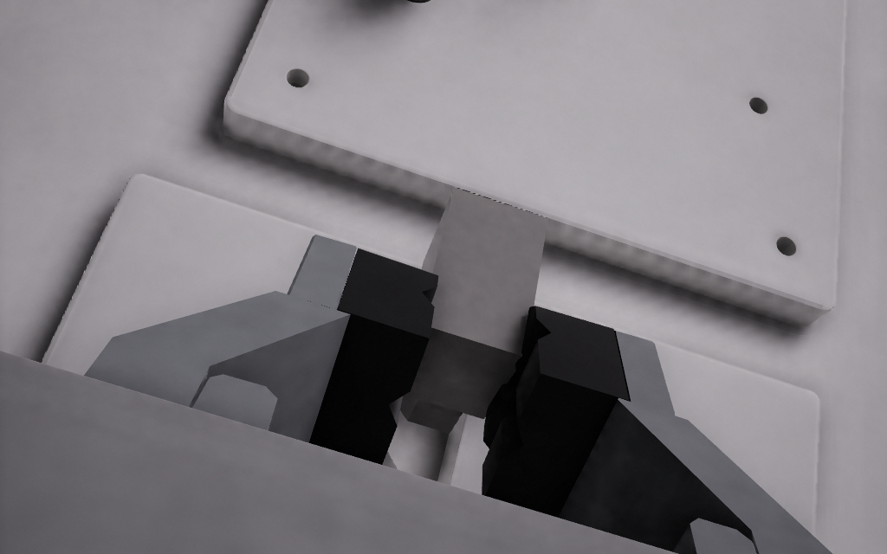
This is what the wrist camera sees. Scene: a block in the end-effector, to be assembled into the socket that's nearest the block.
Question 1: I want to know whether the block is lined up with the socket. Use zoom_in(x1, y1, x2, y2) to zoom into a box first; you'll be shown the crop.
zoom_in(250, 240, 560, 550)
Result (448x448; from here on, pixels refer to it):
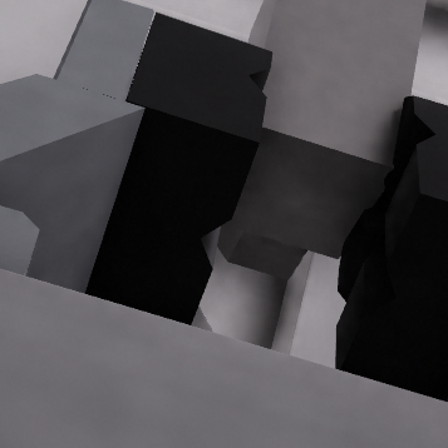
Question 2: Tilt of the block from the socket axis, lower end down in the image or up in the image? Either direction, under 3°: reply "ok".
Down
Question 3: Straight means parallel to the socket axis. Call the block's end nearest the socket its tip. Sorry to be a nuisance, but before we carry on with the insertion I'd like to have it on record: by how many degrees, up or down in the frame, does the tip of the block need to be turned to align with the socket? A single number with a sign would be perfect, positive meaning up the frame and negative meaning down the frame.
+9.4°
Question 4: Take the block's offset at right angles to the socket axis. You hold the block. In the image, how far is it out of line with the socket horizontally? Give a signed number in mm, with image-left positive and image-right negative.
+1.8 mm
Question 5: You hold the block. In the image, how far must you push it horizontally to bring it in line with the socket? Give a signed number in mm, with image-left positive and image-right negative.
-1.8 mm
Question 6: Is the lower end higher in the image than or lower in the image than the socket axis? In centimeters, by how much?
Higher, 0.39 cm
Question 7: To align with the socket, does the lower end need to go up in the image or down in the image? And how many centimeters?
Down, 0.39 cm
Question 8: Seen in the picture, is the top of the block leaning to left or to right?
right
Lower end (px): [265, 193]
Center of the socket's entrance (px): [261, 263]
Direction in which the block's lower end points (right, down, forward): [-0.26, 0.56, 0.79]
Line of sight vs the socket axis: 20.9°
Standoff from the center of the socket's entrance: 0.99 cm
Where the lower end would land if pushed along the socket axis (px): [243, 225]
